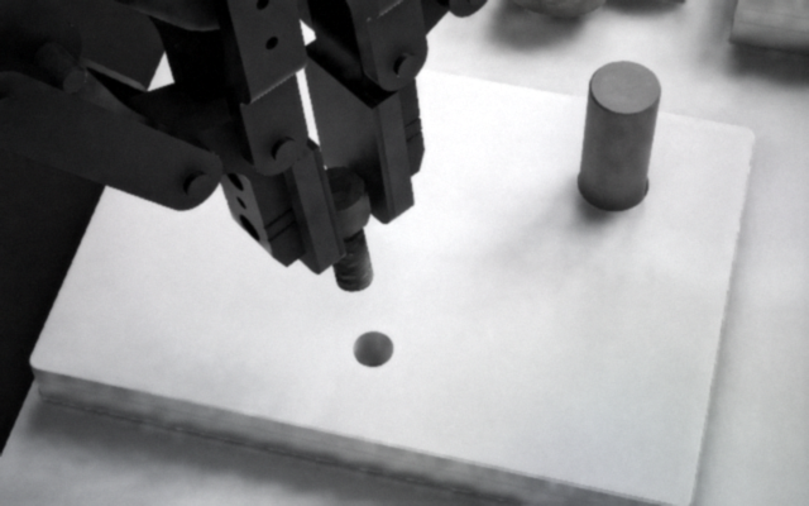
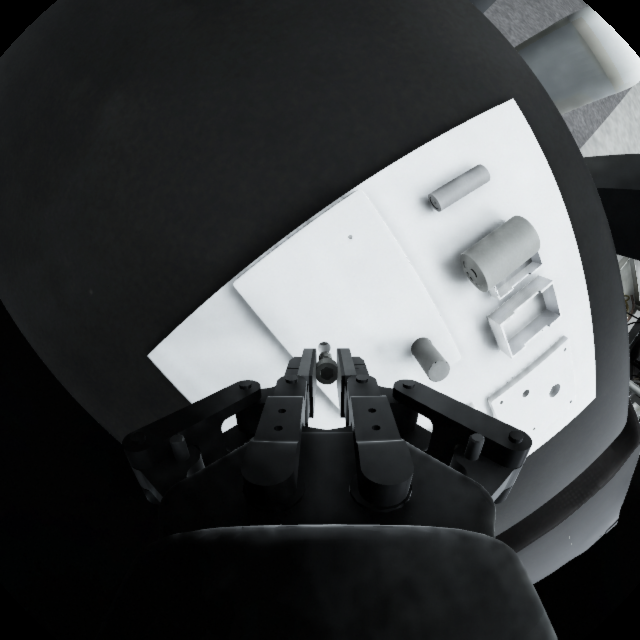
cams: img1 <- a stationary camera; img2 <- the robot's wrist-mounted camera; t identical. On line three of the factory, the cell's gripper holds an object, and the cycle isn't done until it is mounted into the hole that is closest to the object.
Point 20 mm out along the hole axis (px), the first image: (369, 301)
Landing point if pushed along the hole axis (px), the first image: (360, 335)
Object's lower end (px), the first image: (355, 278)

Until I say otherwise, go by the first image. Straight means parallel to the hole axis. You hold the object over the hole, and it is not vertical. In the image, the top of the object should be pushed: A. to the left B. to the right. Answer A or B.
B

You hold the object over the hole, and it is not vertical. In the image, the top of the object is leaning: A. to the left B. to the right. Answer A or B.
A
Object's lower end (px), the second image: (325, 357)

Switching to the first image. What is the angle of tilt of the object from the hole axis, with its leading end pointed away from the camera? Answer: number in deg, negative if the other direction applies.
-8

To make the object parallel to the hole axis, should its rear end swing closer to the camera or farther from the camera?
Closer
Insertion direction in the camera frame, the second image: [-0.02, -0.34, 0.94]
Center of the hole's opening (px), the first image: (372, 348)
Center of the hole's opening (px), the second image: (324, 347)
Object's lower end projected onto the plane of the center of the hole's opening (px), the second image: (324, 342)

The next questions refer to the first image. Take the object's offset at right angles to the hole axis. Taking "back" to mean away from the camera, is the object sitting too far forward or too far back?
too far back
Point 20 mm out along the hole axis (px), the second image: (324, 361)
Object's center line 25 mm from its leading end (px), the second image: (326, 371)

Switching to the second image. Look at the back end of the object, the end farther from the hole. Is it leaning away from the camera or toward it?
Toward it
